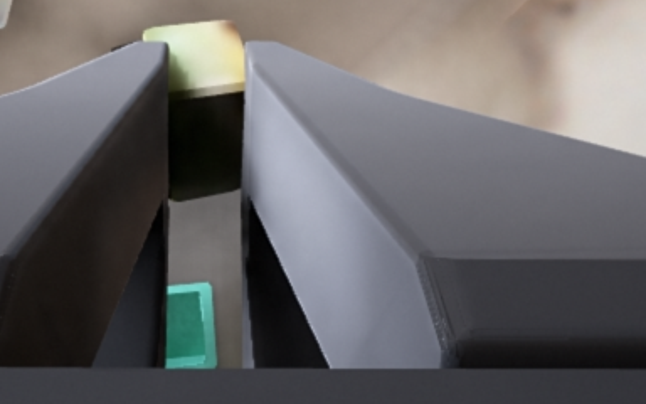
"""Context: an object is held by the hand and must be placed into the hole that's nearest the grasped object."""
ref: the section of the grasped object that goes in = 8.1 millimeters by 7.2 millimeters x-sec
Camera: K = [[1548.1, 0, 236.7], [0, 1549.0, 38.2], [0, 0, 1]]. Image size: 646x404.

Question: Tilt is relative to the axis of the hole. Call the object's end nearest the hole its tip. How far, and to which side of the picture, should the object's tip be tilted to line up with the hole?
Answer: 5° to the right

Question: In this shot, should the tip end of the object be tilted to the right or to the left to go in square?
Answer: It should be tilted to the right.

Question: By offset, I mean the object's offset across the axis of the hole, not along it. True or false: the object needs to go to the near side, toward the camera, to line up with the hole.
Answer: True

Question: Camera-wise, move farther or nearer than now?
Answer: Nearer

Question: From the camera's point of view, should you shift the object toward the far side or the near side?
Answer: The near side

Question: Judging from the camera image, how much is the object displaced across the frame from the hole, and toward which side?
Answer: 5.2 mm toward the right

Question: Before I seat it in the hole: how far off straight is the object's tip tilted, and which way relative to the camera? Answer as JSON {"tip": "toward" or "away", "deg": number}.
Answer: {"tip": "away", "deg": 11}

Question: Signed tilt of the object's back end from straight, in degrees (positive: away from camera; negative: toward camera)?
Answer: -11°

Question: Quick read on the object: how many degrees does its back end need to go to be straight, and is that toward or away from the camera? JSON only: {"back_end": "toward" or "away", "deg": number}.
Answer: {"back_end": "away", "deg": 11}

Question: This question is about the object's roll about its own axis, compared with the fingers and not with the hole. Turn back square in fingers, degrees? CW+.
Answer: +12°

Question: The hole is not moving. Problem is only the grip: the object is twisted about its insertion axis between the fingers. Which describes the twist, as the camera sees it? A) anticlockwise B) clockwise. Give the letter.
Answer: A

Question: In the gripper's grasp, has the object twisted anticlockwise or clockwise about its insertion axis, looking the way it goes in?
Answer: Anticlockwise

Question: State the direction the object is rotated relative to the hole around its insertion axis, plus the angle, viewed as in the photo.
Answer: counterclockwise, 9°

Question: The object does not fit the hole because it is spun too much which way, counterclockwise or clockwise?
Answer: counterclockwise

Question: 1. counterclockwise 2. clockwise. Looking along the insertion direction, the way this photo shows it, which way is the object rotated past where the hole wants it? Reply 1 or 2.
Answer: 1
